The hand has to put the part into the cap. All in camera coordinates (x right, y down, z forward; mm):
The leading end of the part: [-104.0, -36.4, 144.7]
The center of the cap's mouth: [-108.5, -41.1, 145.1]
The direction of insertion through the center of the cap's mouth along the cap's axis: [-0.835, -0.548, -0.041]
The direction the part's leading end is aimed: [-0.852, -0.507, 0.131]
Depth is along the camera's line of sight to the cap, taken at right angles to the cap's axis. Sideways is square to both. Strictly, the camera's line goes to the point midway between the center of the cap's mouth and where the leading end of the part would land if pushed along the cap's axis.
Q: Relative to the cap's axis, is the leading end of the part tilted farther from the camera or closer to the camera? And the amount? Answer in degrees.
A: Farther, 10.2 degrees
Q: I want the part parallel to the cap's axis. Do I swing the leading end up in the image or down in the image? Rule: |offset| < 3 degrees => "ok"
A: ok
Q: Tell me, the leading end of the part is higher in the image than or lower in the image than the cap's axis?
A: Lower
